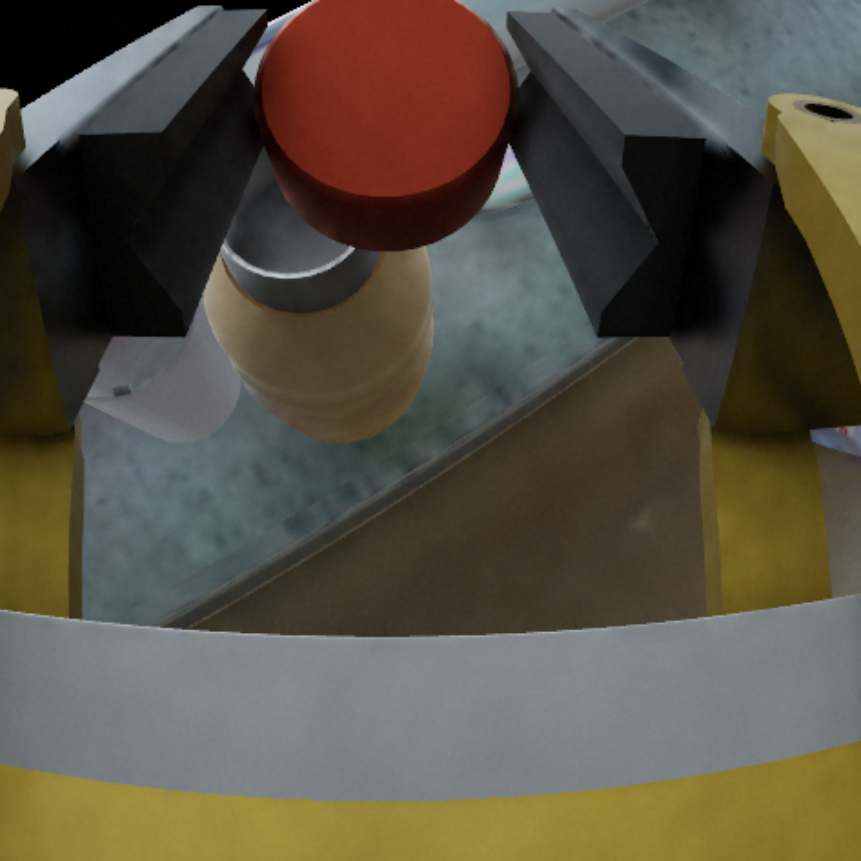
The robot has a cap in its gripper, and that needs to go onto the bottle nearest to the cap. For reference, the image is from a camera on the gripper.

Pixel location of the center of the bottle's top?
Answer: (292, 201)
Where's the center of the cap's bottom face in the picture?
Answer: (387, 140)
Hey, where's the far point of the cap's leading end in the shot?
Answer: (368, 44)
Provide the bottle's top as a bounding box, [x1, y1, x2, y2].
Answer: [206, 127, 379, 282]
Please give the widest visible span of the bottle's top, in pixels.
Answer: 174 px
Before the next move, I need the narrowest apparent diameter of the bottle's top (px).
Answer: 153 px
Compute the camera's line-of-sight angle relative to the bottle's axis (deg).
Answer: 28°
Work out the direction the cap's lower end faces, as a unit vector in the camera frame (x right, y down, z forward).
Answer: [0.02, 0.29, 0.96]
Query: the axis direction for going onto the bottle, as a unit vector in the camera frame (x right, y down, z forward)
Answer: [0.03, 0.38, 0.92]
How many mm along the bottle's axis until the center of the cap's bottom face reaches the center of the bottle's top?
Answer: 27.8 mm
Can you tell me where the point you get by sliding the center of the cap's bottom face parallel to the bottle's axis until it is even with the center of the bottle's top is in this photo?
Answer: (390, 212)
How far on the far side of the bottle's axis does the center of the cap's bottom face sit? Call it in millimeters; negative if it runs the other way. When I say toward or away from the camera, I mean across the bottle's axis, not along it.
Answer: -6.2
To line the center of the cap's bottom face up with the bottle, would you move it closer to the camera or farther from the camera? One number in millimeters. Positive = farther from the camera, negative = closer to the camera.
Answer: 6.2
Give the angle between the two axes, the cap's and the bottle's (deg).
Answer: 5°
